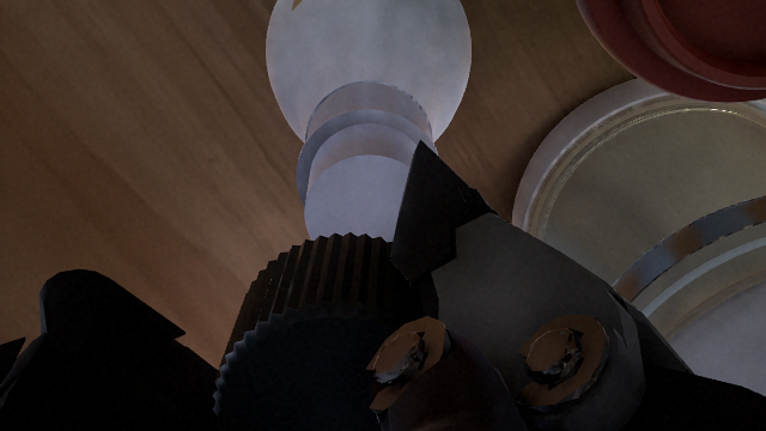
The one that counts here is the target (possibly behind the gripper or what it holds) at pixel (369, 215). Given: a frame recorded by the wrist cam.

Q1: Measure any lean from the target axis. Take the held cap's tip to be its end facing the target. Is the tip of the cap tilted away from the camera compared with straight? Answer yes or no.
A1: yes

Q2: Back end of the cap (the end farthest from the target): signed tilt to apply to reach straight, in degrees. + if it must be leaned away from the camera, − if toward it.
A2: 2°

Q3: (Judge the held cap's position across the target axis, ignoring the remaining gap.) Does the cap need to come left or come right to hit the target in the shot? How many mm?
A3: Right, 2.8 mm

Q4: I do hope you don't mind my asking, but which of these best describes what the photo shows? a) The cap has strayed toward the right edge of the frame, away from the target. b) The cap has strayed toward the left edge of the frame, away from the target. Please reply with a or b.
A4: b

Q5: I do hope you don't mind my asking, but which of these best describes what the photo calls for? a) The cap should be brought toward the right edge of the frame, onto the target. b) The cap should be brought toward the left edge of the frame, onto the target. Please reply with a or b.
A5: a

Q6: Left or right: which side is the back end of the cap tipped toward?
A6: Left

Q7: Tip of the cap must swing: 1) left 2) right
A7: 1

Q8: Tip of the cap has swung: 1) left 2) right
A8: 2

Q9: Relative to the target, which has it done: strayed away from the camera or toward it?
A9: toward

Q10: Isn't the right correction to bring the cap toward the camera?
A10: No
